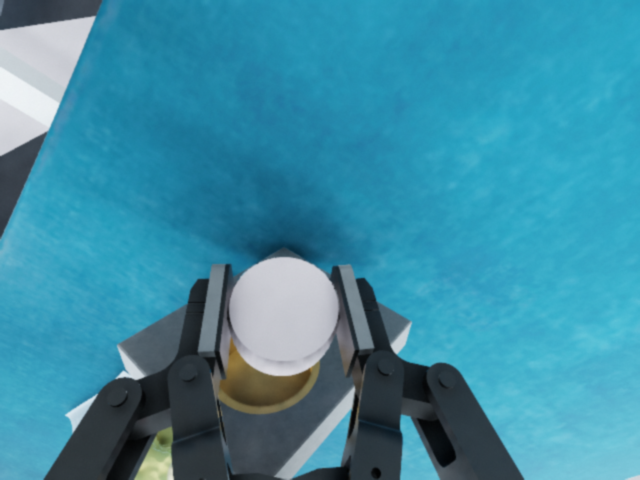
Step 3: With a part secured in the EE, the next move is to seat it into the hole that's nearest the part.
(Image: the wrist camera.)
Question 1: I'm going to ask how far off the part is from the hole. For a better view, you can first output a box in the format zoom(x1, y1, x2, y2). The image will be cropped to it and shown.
zoom(130, 160, 450, 480)
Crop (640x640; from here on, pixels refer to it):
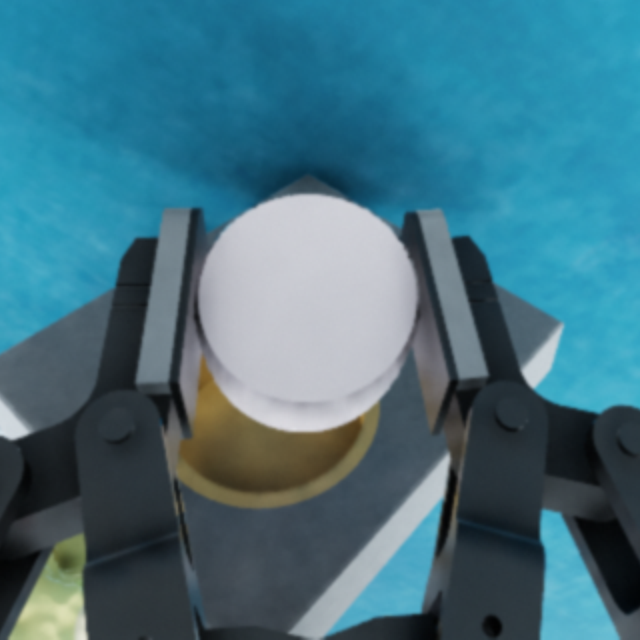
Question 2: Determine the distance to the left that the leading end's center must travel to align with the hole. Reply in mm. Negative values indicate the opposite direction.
8.5
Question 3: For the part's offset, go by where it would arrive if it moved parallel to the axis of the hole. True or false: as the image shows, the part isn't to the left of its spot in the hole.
True
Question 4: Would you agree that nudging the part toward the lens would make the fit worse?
Yes
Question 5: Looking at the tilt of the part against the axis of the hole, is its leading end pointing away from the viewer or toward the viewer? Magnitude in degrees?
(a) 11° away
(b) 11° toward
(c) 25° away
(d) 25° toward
c
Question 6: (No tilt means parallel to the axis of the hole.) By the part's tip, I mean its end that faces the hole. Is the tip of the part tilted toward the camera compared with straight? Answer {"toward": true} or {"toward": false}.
{"toward": false}
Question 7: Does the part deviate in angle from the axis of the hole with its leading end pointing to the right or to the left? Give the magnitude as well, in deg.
0°
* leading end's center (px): (306, 327)
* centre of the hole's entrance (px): (268, 402)
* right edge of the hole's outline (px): (365, 397)
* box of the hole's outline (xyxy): [168, 329, 365, 493]
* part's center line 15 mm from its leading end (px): (308, 302)
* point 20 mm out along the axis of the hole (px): (267, 347)
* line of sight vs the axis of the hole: 37°
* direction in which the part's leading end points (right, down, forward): [-0.11, 0.51, 0.86]
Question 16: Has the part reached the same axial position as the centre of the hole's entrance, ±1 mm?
no
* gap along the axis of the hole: 38.9 mm
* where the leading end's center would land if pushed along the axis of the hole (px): (305, 442)
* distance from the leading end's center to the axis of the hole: 14.5 mm
